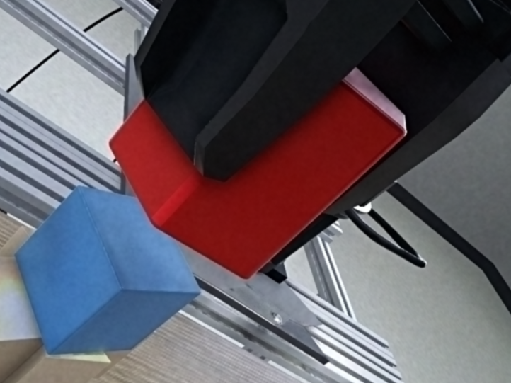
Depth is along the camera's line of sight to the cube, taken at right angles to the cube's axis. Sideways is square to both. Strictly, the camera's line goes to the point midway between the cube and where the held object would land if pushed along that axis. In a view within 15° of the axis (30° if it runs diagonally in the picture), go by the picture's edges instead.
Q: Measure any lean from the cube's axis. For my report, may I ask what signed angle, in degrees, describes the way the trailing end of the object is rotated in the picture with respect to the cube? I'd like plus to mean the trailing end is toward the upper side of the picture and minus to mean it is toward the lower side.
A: +4°
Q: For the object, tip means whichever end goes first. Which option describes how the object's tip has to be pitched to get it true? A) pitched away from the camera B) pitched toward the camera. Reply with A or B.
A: A
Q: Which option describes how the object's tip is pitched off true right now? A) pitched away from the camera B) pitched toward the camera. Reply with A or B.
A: B
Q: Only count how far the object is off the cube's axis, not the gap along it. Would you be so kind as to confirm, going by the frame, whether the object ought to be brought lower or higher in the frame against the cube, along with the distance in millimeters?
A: Higher, 0.8 mm
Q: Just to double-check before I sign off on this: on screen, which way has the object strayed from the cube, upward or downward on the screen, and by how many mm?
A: Downward, 0.8 mm
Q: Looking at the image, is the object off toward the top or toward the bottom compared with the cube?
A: It's off toward the bottom of the image.
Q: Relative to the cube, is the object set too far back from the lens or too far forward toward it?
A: Too far forward toward the lens, 12.7 mm.
